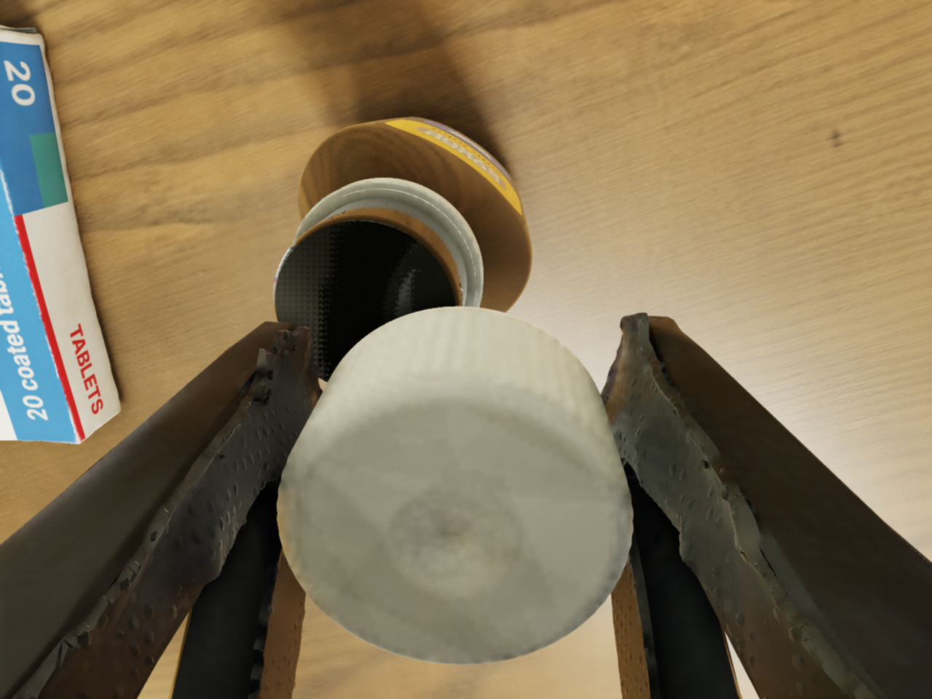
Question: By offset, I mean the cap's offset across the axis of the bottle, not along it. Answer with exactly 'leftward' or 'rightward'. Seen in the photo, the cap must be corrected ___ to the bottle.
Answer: leftward
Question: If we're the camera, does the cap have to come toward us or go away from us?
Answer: toward us
